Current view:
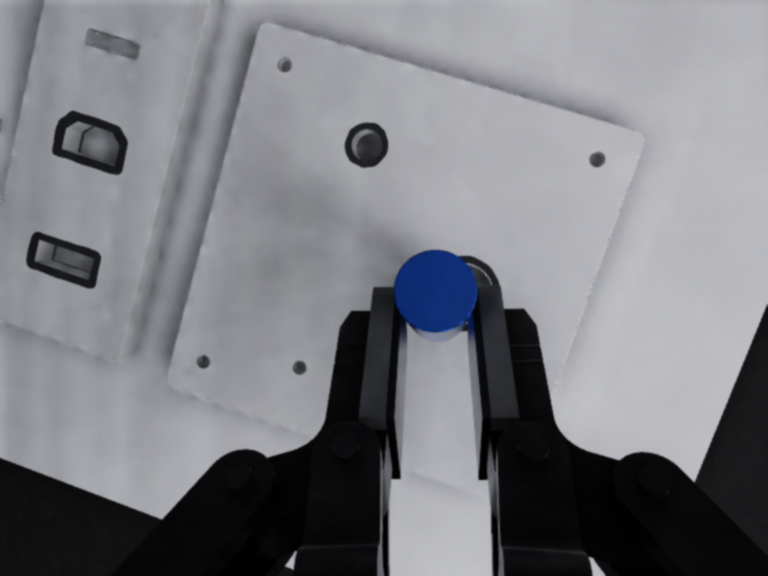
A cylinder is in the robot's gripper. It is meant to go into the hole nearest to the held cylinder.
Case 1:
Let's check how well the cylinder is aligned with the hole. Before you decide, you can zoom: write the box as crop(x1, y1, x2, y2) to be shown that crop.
crop(330, 250, 550, 470)
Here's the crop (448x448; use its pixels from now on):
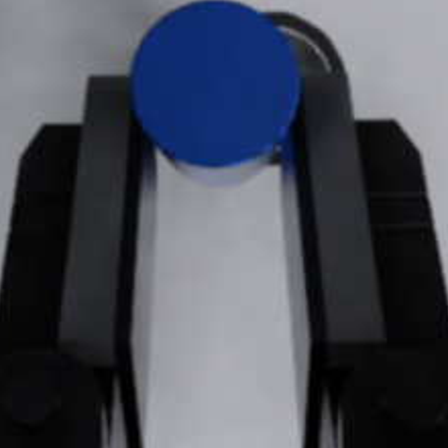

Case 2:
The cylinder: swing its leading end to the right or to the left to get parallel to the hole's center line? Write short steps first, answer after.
Leading end at (219,127)
30 mm back along its center line: (216,103)
If it were straight, that would be at (205,166)
The difference has a component of 10.6 px to the right
At about 9.21 px/mm, that's 10.6 / 9.21 = 1.2 mm
Its back end leans asin(1.2 / 30) = 2° that way, so its leading end points to the left
Answer: Right

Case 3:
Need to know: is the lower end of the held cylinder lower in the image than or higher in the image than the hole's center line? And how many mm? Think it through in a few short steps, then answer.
Leading end at (219,127), hole at (268,88)
Gap along the axis ≈ 9.0 mm
Pushed straight in, it lands at (222,117)
Its miss has a component of 29.8 px toward the bottom of the picture
Scale that way ≈ 7.16 px/mm
Offset = 29.8 / 7.16 = 4.2 mm
Answer: 4.2 mm lower

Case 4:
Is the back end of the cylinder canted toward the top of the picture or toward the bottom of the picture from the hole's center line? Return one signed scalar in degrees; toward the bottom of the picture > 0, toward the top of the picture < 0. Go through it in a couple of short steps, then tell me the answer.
Leading end at (219,127)
30 mm back along its center line: (216,103)
If it were straight, that would be at (205,166)
The difference has a component of 62.0 px toward the top of the picture
At about 9.1 px/mm, that's 62.0 / 9.1 = 6.8 mm
Its back end leans asin(6.8 / 30) = 13° that way, so its leading end points toward the bottom of the picture
Answer: -13

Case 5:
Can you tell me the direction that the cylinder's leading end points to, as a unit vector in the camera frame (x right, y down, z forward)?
[0.09, 0.12, 0.99]

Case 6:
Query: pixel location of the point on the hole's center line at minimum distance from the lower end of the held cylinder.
(267,96)
